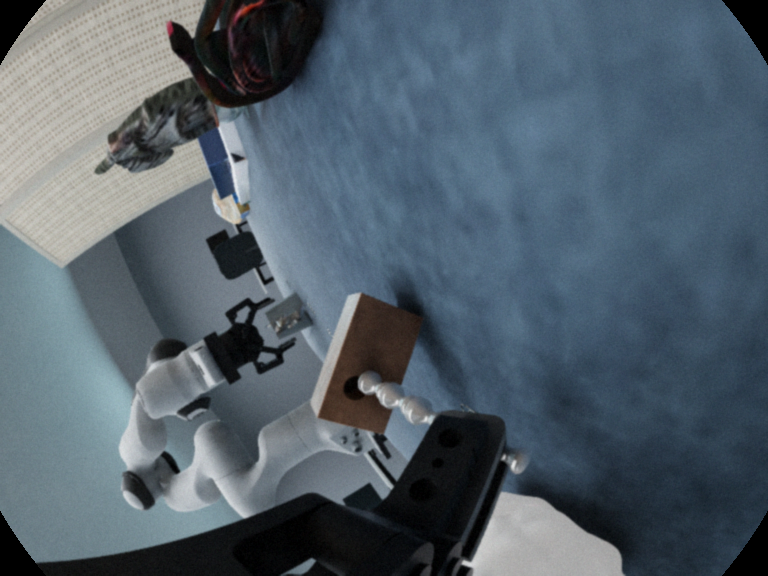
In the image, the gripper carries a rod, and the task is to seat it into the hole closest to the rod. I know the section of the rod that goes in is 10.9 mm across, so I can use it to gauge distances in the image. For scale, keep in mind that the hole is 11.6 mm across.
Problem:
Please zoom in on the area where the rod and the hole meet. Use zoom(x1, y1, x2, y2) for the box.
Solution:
zoom(310, 330, 420, 440)
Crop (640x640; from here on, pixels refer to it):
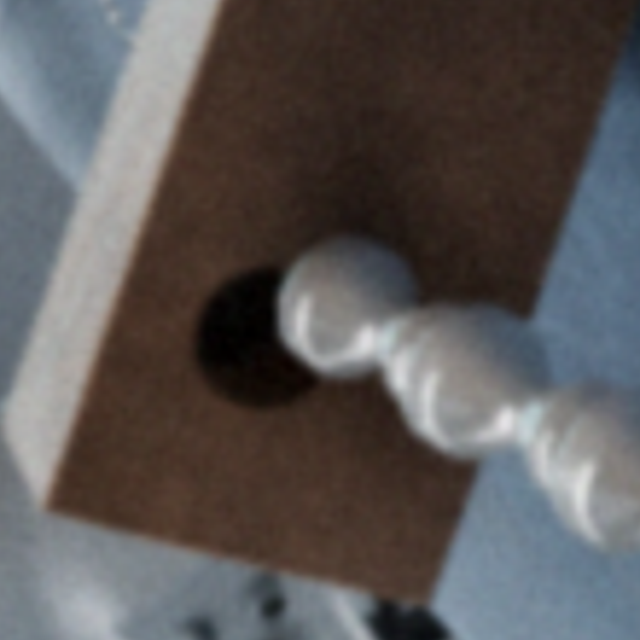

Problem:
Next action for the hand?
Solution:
Tilt the rod's back end 17° to the left and 9° toward the top of the picture, pivoting on its leading end. Move the rod 4.8 mm to the left and 3.5 mm toward the bottom of the picture. Then guide it straight in.
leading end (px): (332, 298)
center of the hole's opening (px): (266, 339)
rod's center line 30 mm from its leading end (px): (590, 443)
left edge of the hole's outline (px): (194, 343)
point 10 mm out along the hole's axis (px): (303, 369)
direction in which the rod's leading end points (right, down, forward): [-0.60, -0.09, 0.79]
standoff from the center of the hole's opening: 2.3 mm
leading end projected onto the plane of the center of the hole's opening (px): (323, 292)
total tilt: 19°
